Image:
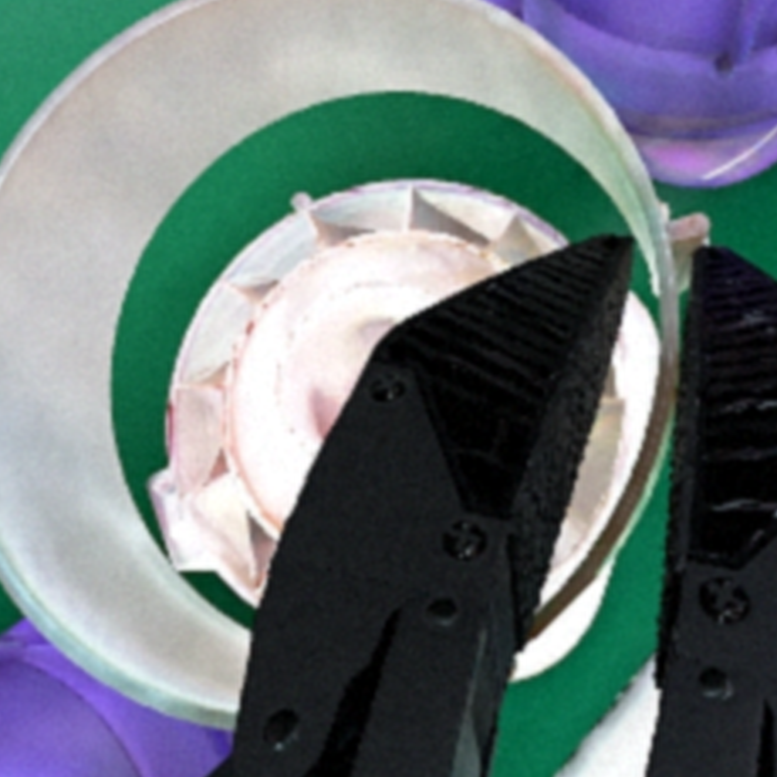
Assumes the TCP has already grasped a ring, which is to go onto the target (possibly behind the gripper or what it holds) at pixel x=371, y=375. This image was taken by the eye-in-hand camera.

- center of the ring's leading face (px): (371, 361)
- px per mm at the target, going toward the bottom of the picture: 4.0
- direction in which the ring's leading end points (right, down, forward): [0.18, 0.16, 0.97]
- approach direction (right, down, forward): [0.15, 0.30, 0.94]
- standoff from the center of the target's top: 21.8 mm
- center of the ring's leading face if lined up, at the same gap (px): (344, 350)
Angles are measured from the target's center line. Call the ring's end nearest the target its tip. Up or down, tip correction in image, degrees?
Down 7.9°
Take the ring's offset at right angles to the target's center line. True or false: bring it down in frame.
False
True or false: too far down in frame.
True
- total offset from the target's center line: 6.8 mm
